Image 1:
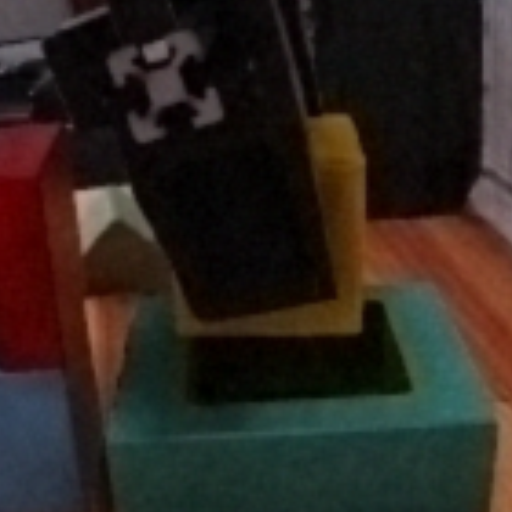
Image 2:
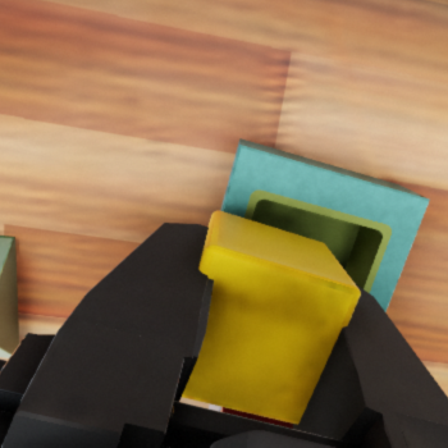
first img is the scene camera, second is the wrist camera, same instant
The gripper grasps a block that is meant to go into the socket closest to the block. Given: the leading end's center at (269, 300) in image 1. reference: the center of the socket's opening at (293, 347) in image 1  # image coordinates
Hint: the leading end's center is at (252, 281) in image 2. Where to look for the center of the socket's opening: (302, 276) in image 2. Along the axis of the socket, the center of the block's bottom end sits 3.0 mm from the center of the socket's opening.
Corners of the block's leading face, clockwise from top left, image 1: (190, 268), (349, 266), (362, 338), (175, 340)
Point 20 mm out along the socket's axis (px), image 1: (288, 230)
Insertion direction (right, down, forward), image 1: [0.09, 0.86, 0.50]
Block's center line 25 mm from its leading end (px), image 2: (259, 331)
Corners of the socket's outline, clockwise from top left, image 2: (258, 197), (384, 231), (341, 347), (222, 320)
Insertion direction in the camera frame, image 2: [-0.07, -0.26, 0.96]
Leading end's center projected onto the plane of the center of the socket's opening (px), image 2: (252, 276)
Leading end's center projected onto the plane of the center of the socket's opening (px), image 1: (270, 316)
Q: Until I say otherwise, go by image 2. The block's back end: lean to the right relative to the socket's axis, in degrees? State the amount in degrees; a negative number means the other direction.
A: 1.4
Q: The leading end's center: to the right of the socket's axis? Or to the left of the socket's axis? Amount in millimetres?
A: Left, 12.4 mm
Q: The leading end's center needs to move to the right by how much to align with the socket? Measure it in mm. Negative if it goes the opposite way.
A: 12.4
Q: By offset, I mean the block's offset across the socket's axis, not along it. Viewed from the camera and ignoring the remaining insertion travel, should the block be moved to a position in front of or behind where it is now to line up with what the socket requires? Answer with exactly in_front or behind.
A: behind
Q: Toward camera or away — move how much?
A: 3.1 mm away from the camera.
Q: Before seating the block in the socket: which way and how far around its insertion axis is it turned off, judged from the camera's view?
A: clockwise 2.8°
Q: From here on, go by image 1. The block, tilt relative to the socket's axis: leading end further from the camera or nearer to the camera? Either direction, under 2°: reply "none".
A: none
